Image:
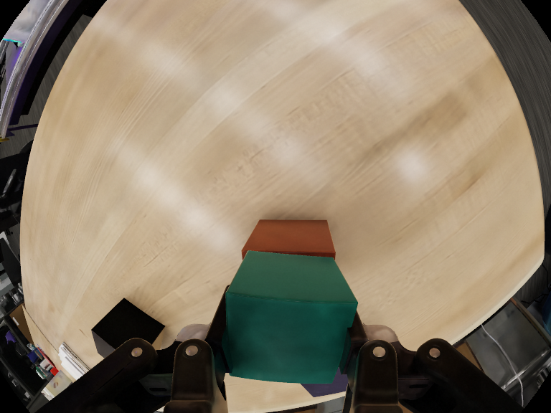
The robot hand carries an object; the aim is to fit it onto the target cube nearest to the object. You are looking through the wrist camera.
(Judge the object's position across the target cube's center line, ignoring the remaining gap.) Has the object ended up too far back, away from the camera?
No

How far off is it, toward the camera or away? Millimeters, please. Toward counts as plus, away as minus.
+3 mm

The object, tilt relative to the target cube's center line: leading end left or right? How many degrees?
left, 3 degrees

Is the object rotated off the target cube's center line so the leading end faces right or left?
left

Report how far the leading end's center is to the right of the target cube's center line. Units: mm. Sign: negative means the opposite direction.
-1

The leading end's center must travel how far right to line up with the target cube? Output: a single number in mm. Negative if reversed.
1

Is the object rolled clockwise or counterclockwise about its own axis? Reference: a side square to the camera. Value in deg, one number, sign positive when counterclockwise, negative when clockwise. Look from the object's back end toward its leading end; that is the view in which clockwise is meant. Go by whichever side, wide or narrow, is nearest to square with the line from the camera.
-4

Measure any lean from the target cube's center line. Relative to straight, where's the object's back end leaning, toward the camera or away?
It's leaning toward the camera.

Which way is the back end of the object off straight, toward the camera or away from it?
Toward the camera, by 9°.

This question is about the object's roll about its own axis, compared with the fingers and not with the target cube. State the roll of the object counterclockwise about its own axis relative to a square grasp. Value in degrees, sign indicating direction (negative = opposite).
-6

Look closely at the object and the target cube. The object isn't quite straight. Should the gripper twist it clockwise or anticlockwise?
anticlockwise

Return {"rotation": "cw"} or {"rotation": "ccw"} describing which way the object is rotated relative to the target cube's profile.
{"rotation": "cw"}

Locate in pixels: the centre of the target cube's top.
(288, 290)

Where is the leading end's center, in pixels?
(286, 291)

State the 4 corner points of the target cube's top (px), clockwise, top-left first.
(240, 249), (336, 251), (328, 321), (249, 317)

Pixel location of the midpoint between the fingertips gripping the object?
(287, 298)

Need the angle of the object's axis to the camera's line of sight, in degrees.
29 degrees

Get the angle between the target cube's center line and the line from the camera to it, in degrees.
38 degrees

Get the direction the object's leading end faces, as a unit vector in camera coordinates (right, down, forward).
[0.06, -0.13, 0.99]

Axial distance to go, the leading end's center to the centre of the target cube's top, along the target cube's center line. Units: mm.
5 mm

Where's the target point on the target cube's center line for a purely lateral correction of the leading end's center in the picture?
(287, 295)

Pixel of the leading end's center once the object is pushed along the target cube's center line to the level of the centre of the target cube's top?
(287, 286)
